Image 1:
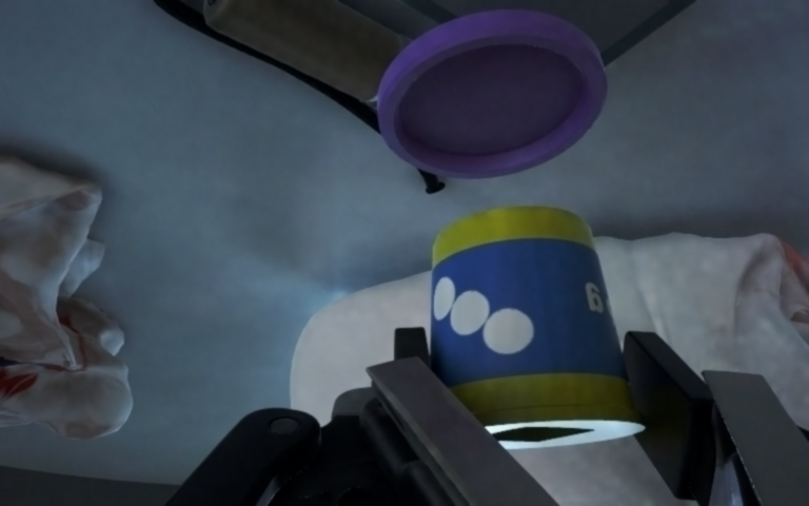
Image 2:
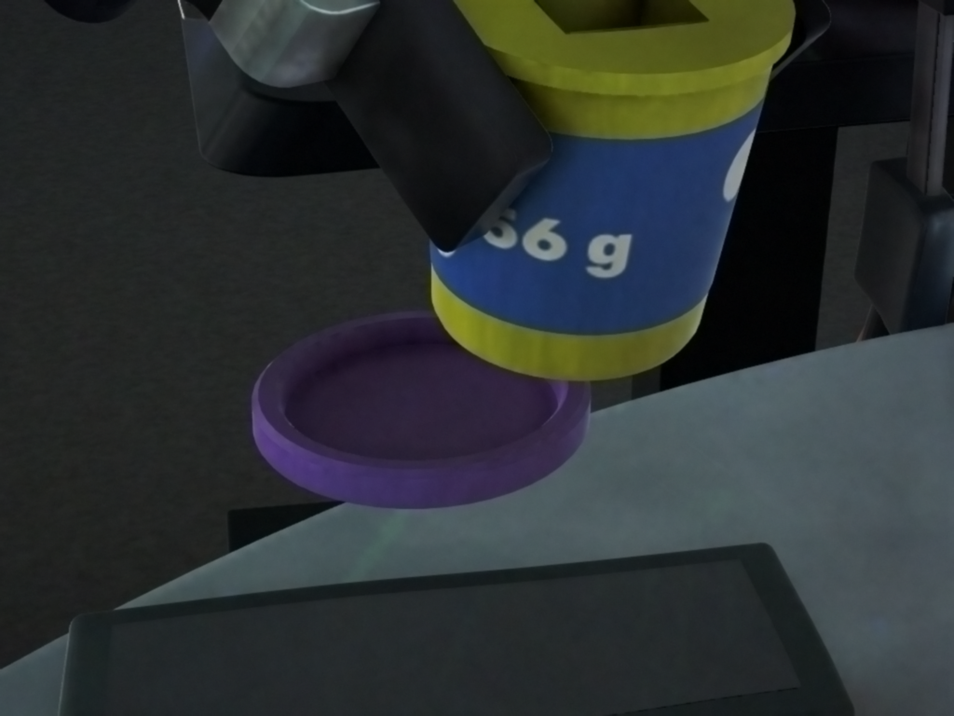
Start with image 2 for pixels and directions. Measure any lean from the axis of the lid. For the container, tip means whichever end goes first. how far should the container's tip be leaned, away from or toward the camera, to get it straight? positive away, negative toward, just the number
-5°
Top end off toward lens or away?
toward
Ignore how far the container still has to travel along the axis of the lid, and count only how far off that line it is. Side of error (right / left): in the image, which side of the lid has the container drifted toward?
Right
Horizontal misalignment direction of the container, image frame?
right
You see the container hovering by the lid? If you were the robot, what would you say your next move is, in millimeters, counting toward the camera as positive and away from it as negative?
-13 mm
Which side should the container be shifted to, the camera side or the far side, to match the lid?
The far side, 13 mm.
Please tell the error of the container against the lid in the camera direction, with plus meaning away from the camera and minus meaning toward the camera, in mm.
-13 mm
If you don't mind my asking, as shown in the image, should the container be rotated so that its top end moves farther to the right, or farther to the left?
Its top end should move 4° farther to the left.
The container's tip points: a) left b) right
a
